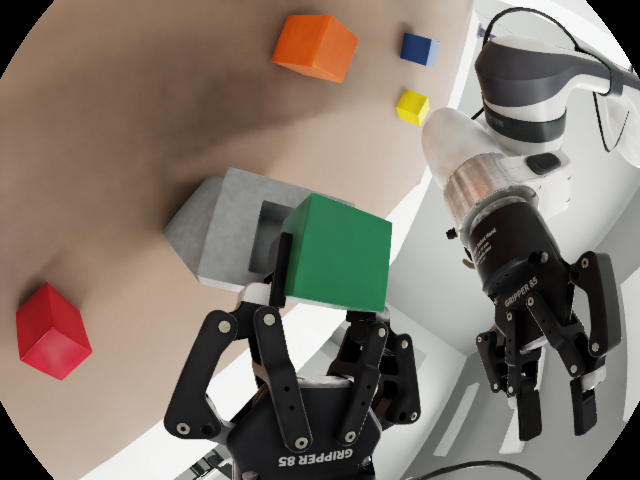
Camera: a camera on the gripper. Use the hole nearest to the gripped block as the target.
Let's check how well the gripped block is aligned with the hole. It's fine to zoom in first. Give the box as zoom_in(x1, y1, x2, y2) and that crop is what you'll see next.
zoom_in(190, 190, 410, 410)
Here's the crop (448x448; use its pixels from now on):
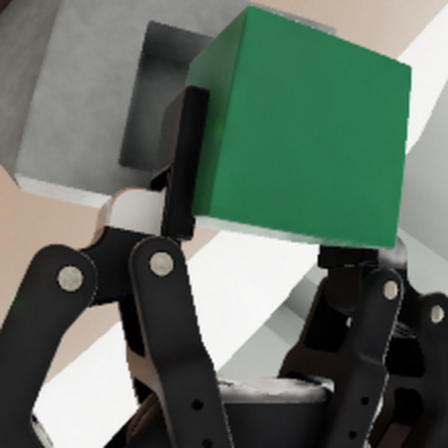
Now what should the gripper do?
Swing the gripped block's back end 6° up in the image, pivoting on its leading end. Shift the gripped block 11.3 mm left and 16.5 mm up in the image. Then slide it straight in.
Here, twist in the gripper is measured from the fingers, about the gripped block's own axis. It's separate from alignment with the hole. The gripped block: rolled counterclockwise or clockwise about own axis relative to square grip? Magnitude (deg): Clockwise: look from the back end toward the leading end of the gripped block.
1° clockwise
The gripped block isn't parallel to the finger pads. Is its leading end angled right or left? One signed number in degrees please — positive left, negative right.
-3
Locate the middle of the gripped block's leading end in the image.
[246, 155]
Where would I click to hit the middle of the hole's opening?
[208, 106]
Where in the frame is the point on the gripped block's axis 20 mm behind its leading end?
[273, 147]
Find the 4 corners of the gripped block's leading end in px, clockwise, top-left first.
[189, 62], [322, 103], [302, 244], [156, 215]
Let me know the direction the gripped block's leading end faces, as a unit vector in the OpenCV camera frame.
[-0.41, 0.21, 0.89]
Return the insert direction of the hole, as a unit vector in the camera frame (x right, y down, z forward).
[-0.38, 0.31, 0.87]
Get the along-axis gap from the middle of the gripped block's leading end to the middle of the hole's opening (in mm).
5.6
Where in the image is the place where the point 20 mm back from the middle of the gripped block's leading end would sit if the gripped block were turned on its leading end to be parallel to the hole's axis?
[271, 139]
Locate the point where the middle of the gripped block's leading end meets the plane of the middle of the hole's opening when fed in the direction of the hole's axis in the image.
[240, 159]
